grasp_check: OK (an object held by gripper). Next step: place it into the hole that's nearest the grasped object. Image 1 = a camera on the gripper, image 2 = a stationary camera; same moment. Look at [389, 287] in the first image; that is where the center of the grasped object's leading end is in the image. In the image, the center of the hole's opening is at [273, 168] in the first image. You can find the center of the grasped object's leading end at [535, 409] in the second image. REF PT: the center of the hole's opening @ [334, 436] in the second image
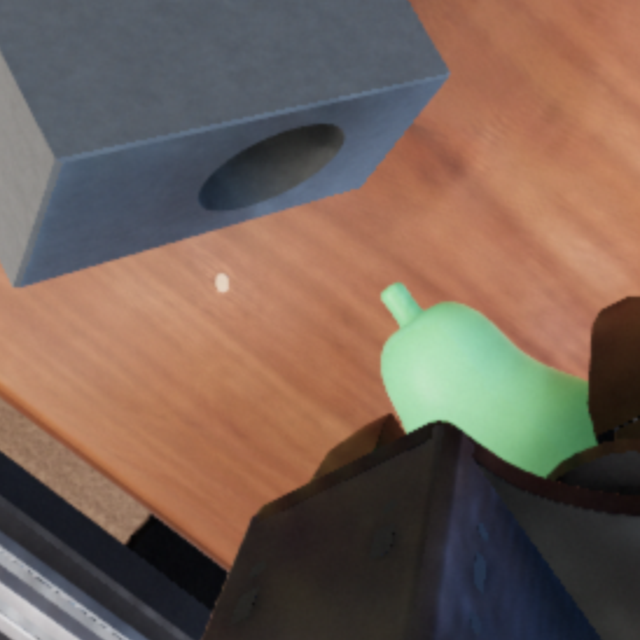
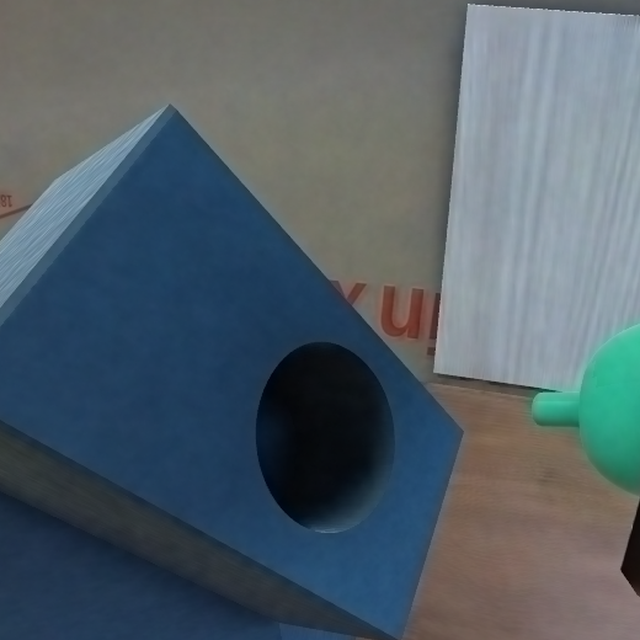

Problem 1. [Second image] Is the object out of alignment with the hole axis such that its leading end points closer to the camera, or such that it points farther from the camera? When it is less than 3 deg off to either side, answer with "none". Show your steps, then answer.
If it were straight, the object would be seen about 64° from end-on
It's seen about 70° from end-on
Its rear end leans 70 - 64 = 6° farther from the camera, so its leading end points closer to the camera
Answer: closer
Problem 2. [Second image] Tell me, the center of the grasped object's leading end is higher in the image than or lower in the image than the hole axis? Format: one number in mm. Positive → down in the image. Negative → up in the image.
-1.4
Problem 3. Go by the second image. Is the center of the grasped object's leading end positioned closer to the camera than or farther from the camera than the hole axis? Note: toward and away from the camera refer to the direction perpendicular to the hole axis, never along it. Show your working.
The second image: leading end at [535, 409], hole at [334, 436]
The first image: leading end at [389, 287], hole at [273, 168]
Let g be the gap along the axis, d the offset away from the second image's camera, and s the offset downward in the second image
s ≈ -1.4 mm
In the second image it looks 25.4 mm out along the axis: 0.71 g + 0.71 d + 0.01 s = 25.4
In the first image it looks 7.4 mm across the axis (right is positive): 1.0 d + 0.09 s = 7.4
Solving: g = 28.3 mm, d = 7.5 mm
Answer: farther
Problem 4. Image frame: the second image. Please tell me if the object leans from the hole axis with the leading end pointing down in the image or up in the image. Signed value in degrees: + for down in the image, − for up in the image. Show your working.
Leading end at [535, 409]
10 mm back along its center line: [614, 410]
If it were straight, that would be at [612, 402]
The difference has a component of 8.1 px down in the image
At about 8.43 px/mm, that's 8.1 / 8.43 = 1.0 mm
Its rear end leans asin(1.0 / 10) = 6° that way, so its leading end points up in the image
Answer: -6
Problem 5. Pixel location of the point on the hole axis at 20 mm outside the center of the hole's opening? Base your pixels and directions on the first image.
[327, 267]
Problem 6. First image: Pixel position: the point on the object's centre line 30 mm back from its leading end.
[493, 433]
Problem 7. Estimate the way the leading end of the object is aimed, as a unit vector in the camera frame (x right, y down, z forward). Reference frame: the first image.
[-0.58, -0.81, 0.03]
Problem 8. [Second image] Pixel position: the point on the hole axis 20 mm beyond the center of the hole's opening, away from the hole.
[448, 427]
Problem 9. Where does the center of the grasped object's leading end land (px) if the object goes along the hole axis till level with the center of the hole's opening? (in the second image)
[368, 424]
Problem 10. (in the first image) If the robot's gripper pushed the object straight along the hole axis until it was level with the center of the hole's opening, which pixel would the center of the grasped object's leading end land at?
[310, 145]
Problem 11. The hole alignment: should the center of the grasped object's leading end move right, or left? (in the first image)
left
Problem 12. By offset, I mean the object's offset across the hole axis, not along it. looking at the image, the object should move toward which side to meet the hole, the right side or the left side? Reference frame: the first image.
the left side
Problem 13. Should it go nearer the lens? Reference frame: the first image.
No
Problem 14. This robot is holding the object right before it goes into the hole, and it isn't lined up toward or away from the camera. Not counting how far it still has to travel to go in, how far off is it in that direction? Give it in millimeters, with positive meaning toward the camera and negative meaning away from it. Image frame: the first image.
+1.9 mm
